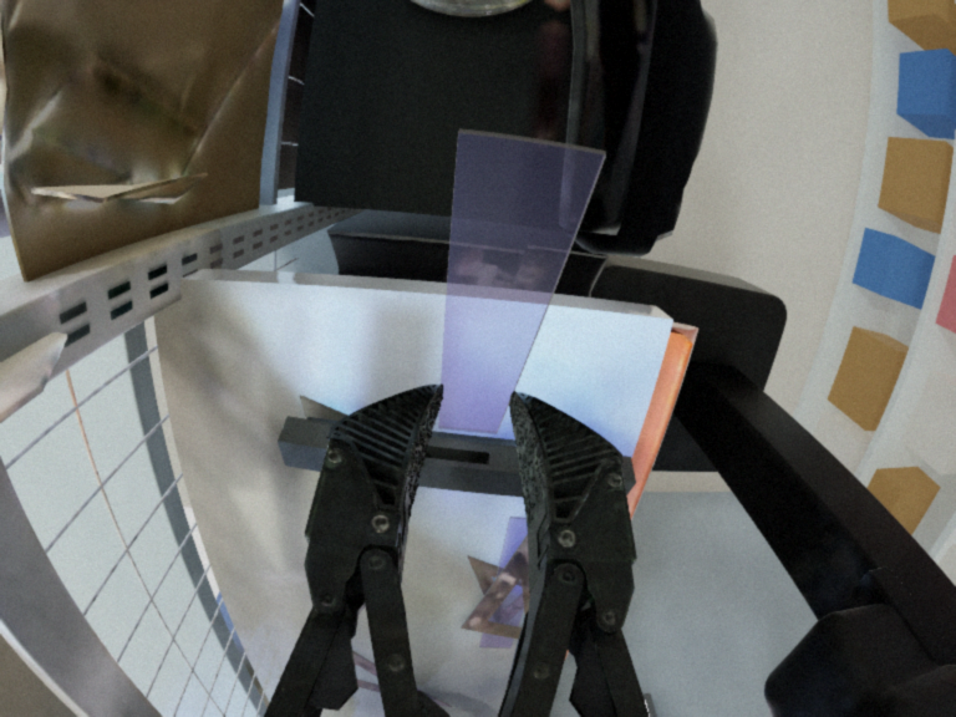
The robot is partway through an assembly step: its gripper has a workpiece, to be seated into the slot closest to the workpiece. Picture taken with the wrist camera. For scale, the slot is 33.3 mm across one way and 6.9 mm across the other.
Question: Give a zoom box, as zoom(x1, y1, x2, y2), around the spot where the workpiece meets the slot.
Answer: zoom(340, 270, 650, 580)
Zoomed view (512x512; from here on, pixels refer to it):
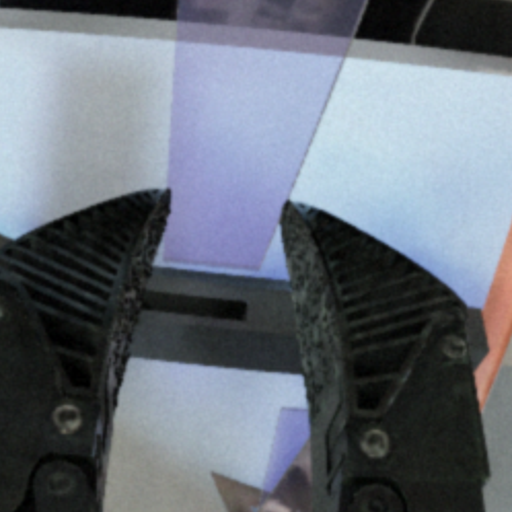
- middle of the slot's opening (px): [189, 305]
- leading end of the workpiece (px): [211, 264]
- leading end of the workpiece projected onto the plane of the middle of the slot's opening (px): [209, 274]
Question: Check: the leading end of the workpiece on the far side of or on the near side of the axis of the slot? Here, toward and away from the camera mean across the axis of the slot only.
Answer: far side
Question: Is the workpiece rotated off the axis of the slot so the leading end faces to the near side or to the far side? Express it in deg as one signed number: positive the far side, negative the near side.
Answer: 19
